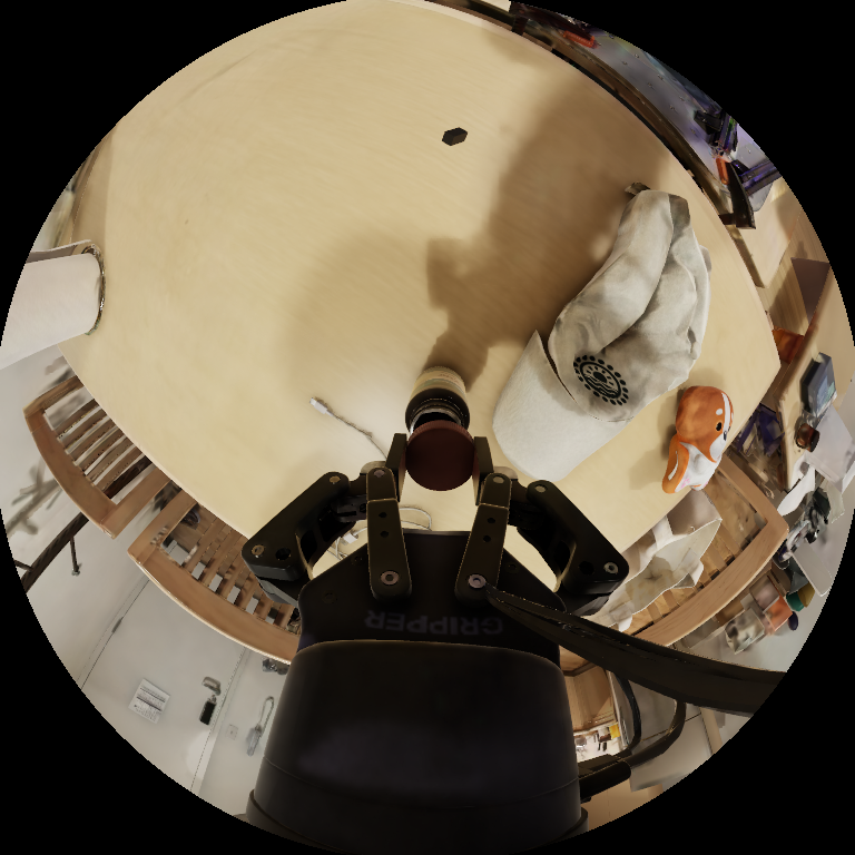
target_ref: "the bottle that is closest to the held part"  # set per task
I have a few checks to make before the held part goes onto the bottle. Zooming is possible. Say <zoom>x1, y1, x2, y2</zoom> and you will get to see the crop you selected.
<zoom>380, 380, 510, 510</zoom>
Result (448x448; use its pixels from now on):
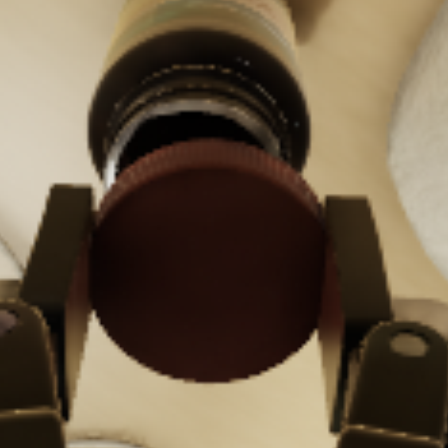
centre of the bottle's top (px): [195, 186]
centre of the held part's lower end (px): [210, 251]
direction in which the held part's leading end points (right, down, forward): [0.05, -0.39, 0.92]
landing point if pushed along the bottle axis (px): [212, 188]
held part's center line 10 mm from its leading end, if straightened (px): [209, 282]
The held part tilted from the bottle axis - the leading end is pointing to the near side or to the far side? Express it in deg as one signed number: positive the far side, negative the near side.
+3.0
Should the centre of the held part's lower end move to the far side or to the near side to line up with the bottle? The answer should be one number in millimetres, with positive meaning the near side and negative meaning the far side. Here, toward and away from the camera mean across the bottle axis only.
0
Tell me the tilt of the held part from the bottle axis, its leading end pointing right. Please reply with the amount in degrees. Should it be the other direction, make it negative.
-0.1
